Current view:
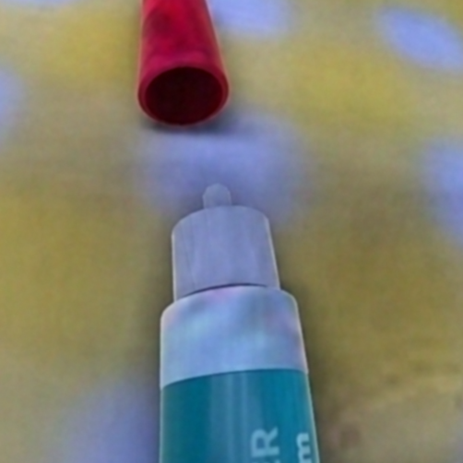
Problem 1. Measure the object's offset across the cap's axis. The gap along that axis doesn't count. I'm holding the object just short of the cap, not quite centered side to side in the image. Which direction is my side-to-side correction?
Leftward.

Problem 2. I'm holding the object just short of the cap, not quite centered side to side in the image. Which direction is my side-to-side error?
Rightward.

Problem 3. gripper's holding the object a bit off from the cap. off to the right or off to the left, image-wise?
to the right

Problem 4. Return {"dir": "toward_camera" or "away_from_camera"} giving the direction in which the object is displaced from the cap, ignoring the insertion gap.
{"dir": "toward_camera"}

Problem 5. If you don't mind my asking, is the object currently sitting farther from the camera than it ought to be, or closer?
closer
